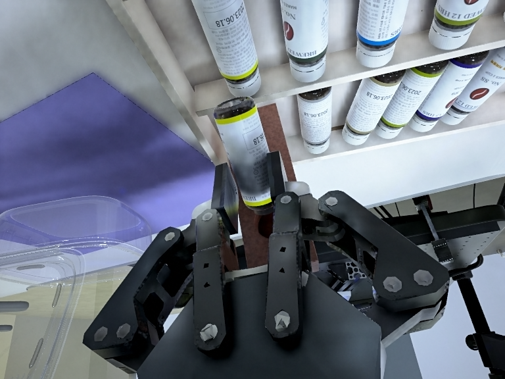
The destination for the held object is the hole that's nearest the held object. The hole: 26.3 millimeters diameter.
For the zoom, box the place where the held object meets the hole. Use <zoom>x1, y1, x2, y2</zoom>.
<zoom>140, 50, 400, 310</zoom>
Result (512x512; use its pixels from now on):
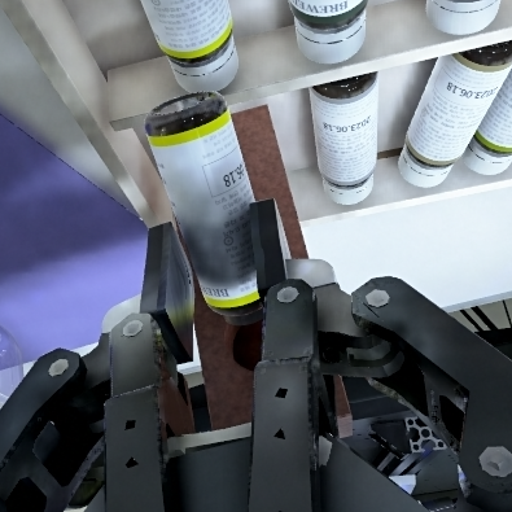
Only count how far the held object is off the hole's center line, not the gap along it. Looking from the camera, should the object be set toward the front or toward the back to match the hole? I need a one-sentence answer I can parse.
It should be set toward the front.
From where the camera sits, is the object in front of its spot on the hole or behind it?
behind
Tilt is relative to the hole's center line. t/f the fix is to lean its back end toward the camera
true
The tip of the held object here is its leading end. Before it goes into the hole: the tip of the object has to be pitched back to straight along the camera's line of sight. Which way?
Away from the lens
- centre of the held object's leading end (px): [248, 310]
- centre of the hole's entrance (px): [264, 333]
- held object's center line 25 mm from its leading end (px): [226, 243]
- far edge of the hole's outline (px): [249, 299]
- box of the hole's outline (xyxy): [225, 296, 304, 372]
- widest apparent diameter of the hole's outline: 80 px
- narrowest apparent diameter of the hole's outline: 75 px
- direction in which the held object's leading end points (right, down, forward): [0.28, 0.84, 0.46]
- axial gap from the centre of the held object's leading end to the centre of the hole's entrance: 8.7 mm
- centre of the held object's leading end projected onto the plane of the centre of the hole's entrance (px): [252, 320]
